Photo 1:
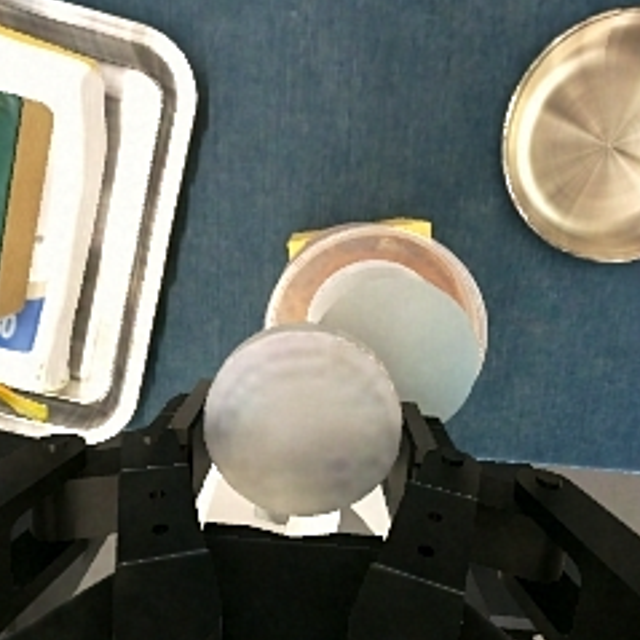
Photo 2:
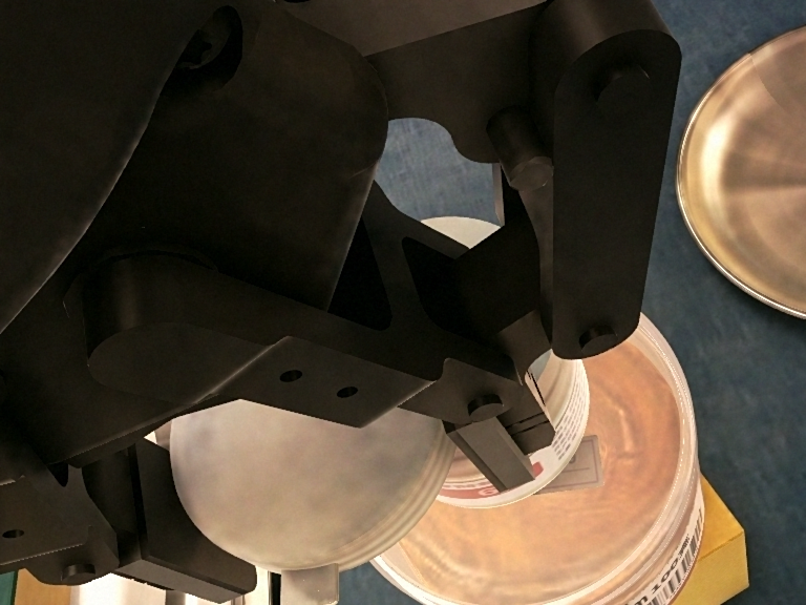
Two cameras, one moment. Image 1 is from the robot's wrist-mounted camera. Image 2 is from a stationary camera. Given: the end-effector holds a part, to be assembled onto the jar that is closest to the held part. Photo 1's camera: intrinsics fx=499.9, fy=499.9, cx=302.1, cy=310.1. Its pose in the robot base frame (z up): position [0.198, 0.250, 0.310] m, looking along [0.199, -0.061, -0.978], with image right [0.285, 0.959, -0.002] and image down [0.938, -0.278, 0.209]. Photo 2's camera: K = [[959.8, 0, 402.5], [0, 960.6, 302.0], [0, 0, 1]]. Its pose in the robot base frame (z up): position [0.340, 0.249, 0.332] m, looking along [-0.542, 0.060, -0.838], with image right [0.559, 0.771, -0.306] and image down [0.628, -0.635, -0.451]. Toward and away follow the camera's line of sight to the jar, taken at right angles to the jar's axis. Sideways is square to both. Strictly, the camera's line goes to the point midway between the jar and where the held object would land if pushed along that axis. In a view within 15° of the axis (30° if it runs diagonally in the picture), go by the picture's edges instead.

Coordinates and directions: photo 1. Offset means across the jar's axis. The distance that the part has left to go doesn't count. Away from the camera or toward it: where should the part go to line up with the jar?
Toward it

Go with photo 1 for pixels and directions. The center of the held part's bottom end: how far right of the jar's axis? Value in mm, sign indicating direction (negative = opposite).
-27.7

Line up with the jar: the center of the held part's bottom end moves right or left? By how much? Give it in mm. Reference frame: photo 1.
right, 27.7 mm

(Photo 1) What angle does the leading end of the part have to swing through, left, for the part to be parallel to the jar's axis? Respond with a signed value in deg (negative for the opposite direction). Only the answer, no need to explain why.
1

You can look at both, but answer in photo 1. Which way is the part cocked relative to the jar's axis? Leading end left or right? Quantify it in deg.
right, 1°

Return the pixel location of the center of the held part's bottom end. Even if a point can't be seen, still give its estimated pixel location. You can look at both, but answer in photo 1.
(303,412)

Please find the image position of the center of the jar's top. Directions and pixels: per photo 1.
(393,362)

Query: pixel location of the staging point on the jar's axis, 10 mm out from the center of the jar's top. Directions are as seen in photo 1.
(399,374)

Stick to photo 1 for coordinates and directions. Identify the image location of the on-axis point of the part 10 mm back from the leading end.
(302,427)

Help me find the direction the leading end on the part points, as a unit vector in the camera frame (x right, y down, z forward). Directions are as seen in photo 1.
[0.03, -0.20, 0.98]

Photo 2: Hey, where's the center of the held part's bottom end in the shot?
(323,431)

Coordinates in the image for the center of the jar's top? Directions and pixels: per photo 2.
(431,324)

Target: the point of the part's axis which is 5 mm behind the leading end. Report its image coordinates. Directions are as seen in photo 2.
(311,422)

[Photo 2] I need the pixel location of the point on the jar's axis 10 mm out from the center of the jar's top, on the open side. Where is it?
(415,301)

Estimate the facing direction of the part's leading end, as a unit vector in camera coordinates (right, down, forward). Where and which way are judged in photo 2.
[0.33, 0.45, 0.83]

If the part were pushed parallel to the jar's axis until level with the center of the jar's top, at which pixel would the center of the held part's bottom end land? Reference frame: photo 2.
(332,439)

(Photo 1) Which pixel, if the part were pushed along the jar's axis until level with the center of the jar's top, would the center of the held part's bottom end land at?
(303,406)
